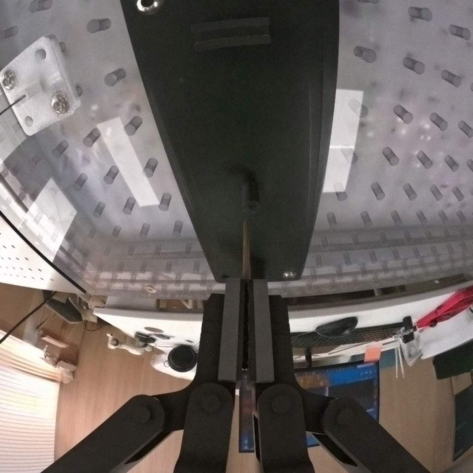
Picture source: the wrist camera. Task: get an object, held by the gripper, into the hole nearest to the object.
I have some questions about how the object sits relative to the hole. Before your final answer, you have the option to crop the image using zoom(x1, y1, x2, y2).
zoom(190, 190, 290, 290)
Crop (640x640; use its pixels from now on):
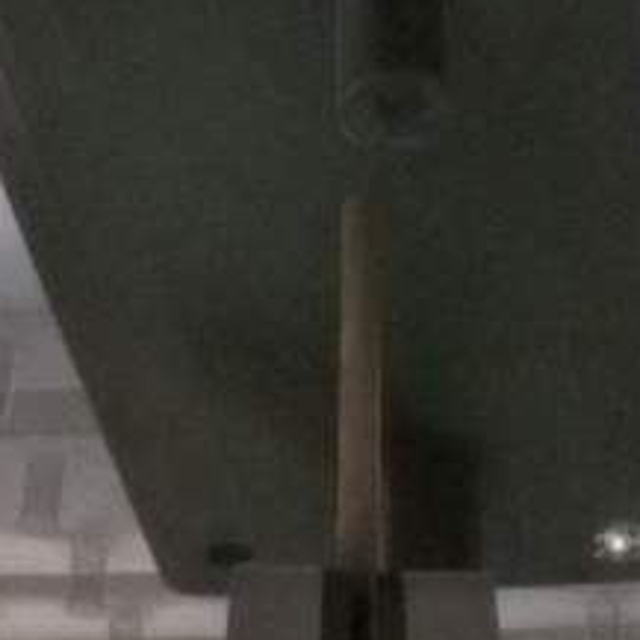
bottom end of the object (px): (361, 201)
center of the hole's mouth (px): (395, 115)
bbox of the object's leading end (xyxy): [343, 190, 380, 212]
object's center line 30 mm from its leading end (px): (358, 623)
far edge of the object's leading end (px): (362, 212)
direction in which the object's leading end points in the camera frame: [0.03, -0.85, 0.53]
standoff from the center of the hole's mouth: 4.3 mm
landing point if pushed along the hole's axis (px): (361, 154)
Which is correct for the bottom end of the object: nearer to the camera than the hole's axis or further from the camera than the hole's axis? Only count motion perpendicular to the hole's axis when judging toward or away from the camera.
further
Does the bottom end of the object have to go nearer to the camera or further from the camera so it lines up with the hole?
nearer
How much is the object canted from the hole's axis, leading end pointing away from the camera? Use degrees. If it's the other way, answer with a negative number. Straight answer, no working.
-5
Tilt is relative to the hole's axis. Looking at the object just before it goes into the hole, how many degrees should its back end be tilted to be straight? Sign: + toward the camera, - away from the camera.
+5°
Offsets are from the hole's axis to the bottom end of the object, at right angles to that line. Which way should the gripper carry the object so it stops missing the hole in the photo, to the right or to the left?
It should carry it to the right.
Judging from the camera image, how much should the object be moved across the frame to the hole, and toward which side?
2.4 mm toward the right
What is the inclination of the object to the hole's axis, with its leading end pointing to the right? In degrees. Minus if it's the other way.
1
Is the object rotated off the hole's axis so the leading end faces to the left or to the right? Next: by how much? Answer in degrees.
right, 1°
